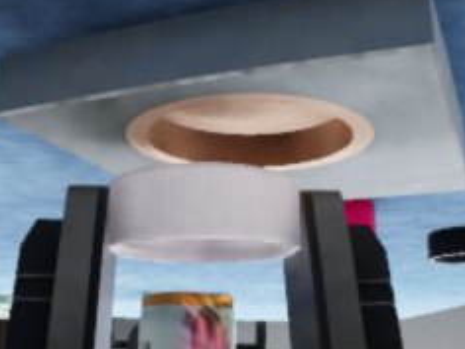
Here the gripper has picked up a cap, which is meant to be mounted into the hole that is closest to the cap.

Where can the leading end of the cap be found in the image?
(203, 184)
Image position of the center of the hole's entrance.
(249, 139)
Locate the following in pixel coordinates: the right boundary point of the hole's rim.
(352, 140)
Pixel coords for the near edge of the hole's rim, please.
(253, 102)
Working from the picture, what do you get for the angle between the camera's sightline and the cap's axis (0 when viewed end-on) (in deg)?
77°
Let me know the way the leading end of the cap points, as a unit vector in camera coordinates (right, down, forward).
[0.01, -0.98, 0.19]
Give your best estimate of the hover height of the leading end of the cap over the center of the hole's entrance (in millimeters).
9 mm
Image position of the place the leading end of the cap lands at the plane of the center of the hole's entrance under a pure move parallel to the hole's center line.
(204, 132)
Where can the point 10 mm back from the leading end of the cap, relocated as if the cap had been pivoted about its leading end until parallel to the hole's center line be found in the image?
(202, 242)
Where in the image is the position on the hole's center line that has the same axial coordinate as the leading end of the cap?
(250, 189)
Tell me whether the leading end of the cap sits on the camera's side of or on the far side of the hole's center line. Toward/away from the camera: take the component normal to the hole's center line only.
camera's side
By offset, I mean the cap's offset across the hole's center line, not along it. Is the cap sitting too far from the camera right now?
No
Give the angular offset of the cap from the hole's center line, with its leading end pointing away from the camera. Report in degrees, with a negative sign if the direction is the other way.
-1
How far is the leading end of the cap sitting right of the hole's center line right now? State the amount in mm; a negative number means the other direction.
-8
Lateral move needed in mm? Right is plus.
8 mm
